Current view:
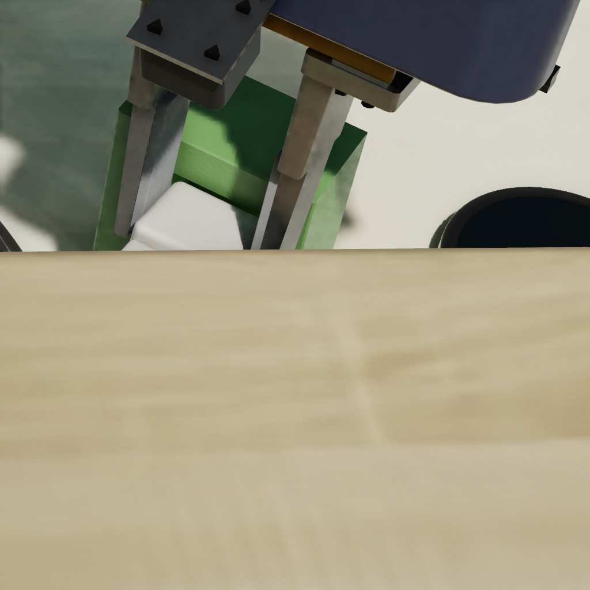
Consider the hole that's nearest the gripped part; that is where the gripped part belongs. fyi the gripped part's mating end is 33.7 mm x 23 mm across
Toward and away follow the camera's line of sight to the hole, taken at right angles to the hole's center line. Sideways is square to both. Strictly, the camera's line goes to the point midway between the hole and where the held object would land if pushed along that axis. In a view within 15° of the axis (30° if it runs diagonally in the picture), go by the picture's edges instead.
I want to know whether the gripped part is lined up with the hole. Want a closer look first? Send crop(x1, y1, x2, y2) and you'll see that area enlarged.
crop(130, 120, 350, 340)
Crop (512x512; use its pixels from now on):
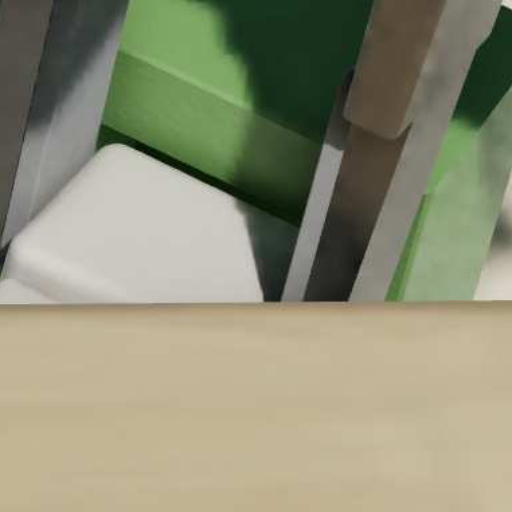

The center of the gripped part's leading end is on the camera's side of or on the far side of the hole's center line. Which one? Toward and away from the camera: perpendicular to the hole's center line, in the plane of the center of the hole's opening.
Camera's side

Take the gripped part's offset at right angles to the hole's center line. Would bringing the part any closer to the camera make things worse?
Yes

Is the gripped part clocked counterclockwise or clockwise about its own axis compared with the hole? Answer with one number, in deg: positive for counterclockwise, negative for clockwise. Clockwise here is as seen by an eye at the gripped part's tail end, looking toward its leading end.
-0.8

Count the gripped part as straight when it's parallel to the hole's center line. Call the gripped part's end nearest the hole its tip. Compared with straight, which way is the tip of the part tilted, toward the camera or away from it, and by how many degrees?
Away from the camera, 6.4°

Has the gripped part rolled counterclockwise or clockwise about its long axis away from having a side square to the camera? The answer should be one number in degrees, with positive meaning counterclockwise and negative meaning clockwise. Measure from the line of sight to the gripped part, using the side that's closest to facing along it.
18.8

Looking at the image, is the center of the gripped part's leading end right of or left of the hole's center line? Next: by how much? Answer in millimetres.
1.2 mm right

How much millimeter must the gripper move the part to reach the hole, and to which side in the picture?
1.2 mm to the left

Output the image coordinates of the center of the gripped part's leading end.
(204, 255)

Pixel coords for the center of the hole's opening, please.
(197, 248)

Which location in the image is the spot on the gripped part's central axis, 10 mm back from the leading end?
(172, 292)

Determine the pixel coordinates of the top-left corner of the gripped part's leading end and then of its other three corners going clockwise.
(113, 132), (338, 241), (294, 375), (74, 268)

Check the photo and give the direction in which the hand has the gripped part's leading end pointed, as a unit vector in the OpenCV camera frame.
[0.38, -0.51, 0.77]

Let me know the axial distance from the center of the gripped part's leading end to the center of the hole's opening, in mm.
3.5

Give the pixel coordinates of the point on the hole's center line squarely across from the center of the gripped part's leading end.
(185, 264)

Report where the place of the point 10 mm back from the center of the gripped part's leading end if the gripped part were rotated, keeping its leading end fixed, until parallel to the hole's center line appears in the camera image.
(169, 299)

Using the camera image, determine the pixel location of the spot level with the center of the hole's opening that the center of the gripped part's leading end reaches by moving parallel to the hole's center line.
(216, 239)
